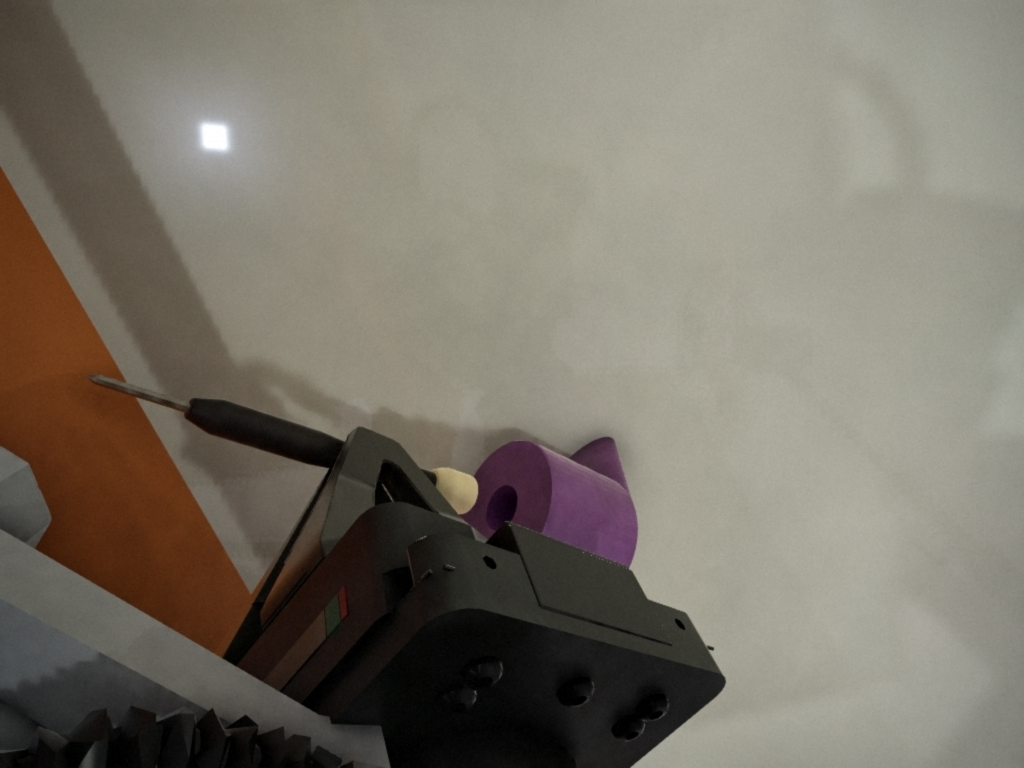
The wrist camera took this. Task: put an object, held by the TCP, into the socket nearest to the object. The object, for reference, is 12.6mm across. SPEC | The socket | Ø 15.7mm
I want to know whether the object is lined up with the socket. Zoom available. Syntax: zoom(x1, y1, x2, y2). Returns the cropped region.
zoom(420, 450, 550, 580)
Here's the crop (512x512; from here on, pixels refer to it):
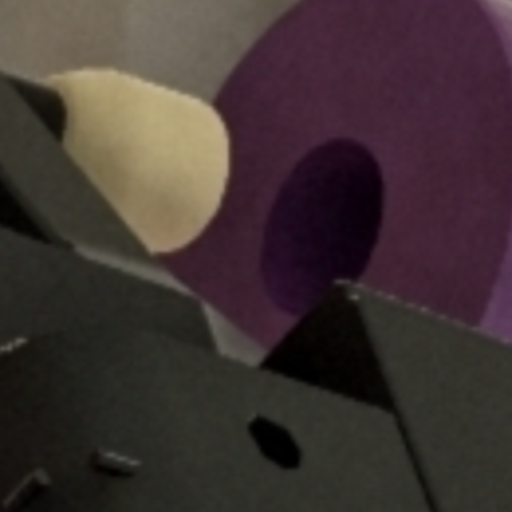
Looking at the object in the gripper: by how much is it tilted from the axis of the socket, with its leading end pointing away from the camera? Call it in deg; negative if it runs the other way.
5.2
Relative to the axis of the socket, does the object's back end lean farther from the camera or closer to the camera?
closer
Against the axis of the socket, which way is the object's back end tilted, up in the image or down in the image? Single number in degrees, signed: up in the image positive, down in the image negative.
-2.8
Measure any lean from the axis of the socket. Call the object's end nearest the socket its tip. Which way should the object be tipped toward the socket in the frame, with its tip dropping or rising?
dropping
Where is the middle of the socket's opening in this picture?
x=321, y=227
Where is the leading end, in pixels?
x=187, y=179
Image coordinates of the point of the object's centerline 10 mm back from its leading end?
x=93, y=149
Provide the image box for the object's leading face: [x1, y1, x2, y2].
[137, 104, 239, 255]
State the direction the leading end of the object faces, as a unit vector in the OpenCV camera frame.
[0.70, 0.34, 0.62]
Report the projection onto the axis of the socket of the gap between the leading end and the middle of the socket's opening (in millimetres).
14.6 mm
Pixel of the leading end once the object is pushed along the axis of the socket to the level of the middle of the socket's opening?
x=321, y=230
